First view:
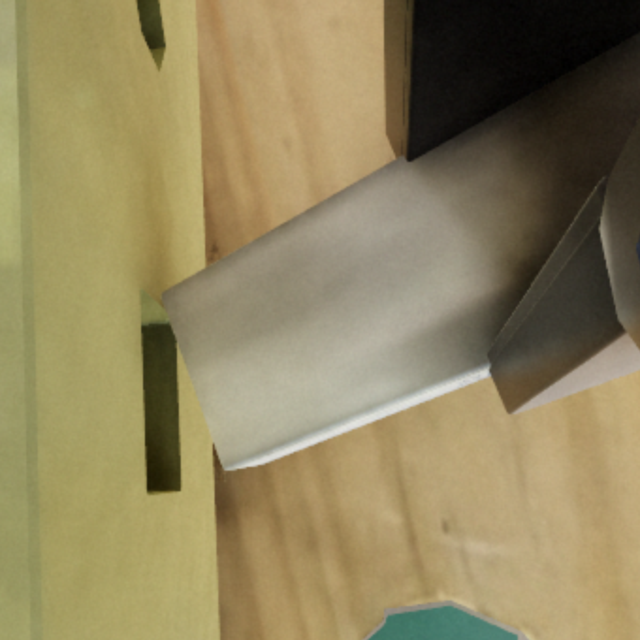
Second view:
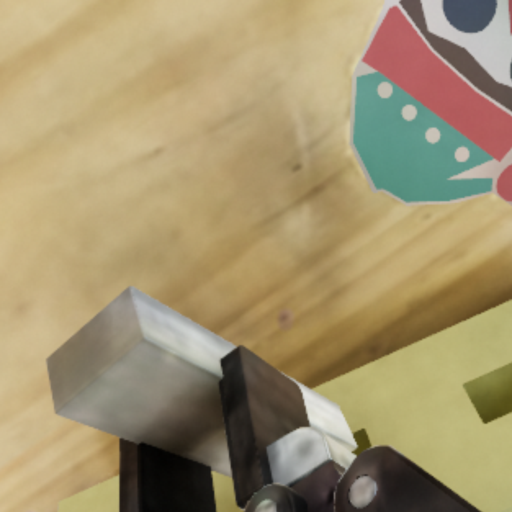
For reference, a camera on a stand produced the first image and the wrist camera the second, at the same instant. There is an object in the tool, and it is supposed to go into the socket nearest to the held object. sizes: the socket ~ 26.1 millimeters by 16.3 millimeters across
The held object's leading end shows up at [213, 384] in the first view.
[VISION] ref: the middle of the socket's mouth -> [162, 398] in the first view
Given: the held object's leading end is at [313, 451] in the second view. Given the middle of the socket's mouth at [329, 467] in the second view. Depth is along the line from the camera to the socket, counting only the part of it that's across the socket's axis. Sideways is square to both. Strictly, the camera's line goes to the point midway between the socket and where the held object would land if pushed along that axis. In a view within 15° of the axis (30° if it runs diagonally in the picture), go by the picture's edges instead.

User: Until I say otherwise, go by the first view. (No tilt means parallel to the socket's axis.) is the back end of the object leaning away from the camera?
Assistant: no

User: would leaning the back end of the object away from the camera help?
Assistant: yes

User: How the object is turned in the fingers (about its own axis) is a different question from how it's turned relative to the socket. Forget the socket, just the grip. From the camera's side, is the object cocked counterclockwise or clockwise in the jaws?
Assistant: counterclockwise

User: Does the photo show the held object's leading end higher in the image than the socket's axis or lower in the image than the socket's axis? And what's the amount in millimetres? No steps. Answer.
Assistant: 1.4 mm higher

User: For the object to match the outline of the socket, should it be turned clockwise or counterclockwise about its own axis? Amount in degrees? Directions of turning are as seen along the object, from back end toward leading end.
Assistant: 2° clockwise

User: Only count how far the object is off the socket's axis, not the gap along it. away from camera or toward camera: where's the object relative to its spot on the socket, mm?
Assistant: away from camera, 1.7 mm

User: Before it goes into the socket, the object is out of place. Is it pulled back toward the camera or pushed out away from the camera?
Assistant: Pushed out

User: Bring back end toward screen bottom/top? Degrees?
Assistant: Toward screen bottom, 19°
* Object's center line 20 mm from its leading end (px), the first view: [350, 320]
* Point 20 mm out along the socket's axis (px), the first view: [310, 388]
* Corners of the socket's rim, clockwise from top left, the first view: [139, 286], [175, 319], [181, 491], [146, 495]
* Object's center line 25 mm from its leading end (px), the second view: [256, 424]
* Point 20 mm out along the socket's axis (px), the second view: [302, 423]
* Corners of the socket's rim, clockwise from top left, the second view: [280, 465], [364, 427], [380, 470], [291, 509]
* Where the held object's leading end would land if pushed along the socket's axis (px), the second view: [322, 465]
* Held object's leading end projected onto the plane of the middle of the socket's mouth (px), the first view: [165, 388]

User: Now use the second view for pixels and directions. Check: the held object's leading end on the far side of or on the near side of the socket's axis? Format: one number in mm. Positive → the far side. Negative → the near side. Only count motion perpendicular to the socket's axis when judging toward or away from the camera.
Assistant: +1.8
